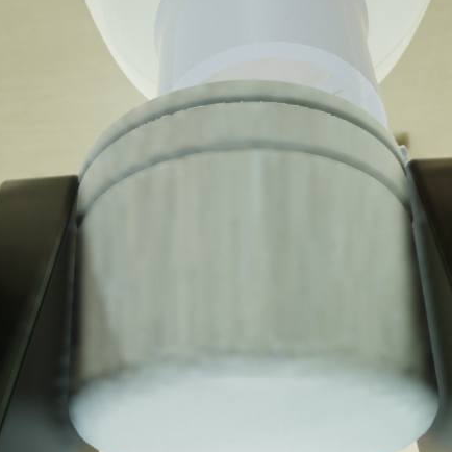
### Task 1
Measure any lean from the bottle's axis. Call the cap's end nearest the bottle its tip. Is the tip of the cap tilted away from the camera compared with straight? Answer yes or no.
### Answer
no
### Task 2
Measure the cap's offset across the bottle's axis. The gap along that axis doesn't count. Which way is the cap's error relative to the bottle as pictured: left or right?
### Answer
Left
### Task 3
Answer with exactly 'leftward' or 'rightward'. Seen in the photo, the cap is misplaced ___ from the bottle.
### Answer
leftward
